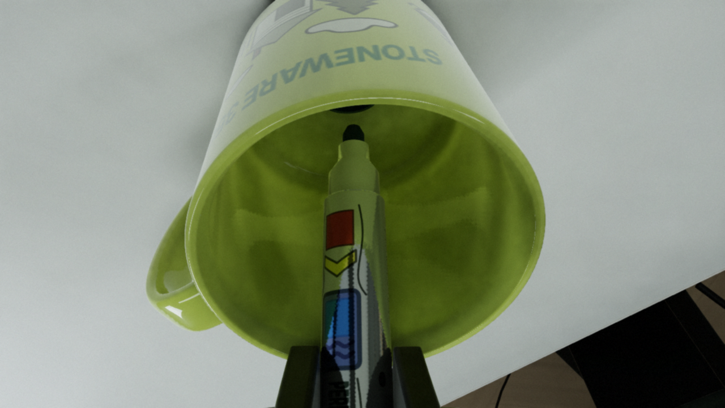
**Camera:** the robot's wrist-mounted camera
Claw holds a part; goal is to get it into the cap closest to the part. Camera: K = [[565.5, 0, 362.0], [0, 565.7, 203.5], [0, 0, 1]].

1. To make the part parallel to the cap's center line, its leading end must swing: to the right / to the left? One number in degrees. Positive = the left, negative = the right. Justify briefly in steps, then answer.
Leading end at [353, 125]
50 mm back along its center line: [355, 290]
If it were straight, that would be at [366, 292]
The difference has a component of 11.3 px to the left
At about 3.76 px/mm, that's 11.3 / 3.76 = 3.0 mm
Its tail end leans asin(3.0 / 50) = 3° that way, so its leading end points to the right
So: +3
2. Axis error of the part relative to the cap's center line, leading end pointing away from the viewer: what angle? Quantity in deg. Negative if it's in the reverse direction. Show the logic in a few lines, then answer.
If it were straight, the part would be seen about 63° from end-on
It's seen about 59° from end-on
Its tail end leans 63 - 59 = 4° toward the viewer, so its leading end points away from the viewer
So: +4
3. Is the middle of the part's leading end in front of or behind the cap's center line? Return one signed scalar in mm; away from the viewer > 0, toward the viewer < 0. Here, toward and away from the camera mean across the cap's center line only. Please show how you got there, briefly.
Leading end at [353, 125], cap at [349, 99]
Gap along the axis ≈ 10.6 mm
Pushed straight in, it lands at [350, 94]
Its miss has a component of 5.6 px toward the viewer
Scale that way ≈ 1.67 px/mm
Offset = 5.6 / 1.67 = 3.4 mm
So: -3.4
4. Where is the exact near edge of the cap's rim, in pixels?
[348, 86]
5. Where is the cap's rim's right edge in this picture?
[374, 97]
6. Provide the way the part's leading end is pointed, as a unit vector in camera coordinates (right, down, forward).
[-0.02, -0.92, 0.39]
